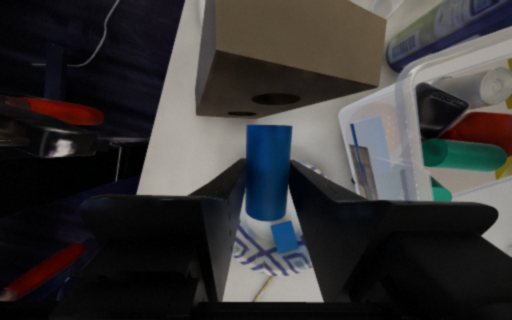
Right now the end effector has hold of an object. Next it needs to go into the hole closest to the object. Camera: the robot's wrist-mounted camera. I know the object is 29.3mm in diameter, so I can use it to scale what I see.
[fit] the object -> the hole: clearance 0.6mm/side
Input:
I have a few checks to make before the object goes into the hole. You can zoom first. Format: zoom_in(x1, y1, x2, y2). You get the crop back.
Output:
zoom_in(220, 30, 410, 220)
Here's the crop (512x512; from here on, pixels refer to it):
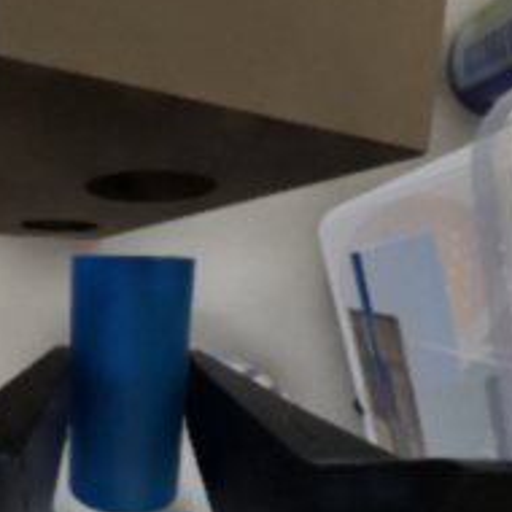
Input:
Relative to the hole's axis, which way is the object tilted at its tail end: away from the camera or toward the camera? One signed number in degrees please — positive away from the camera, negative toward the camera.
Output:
+4
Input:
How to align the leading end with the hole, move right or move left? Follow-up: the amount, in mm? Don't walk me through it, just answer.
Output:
3 mm right
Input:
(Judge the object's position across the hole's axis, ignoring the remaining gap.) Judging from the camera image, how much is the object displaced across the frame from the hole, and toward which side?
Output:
3 mm toward the left
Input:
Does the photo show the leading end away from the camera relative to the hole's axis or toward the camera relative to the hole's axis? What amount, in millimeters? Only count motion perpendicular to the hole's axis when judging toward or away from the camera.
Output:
Can't tell exactly from this view: probably between 3 mm toward and 9 mm away. A closer look or another angle would help.
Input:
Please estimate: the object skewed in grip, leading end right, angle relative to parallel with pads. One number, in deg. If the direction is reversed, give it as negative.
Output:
0
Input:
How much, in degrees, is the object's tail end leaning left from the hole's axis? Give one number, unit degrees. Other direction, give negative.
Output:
+1
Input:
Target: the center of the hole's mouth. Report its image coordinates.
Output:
[149, 188]
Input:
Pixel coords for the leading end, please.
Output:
[132, 256]
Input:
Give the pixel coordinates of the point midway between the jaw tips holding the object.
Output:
[118, 366]
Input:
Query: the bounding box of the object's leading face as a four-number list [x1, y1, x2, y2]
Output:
[71, 254, 195, 258]
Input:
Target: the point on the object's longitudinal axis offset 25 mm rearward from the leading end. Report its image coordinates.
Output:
[128, 358]
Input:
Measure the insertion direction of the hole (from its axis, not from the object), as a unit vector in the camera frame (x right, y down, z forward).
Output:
[0.01, -0.99, -0.15]
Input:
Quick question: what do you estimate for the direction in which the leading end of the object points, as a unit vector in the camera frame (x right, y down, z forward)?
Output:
[0.03, -0.98, -0.21]
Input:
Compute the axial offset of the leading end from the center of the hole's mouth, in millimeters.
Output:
15
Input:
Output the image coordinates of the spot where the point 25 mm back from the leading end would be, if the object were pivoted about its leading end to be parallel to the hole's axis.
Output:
[130, 360]
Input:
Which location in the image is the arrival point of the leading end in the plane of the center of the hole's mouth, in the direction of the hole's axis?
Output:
[134, 189]
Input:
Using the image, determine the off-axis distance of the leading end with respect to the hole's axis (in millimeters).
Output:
3
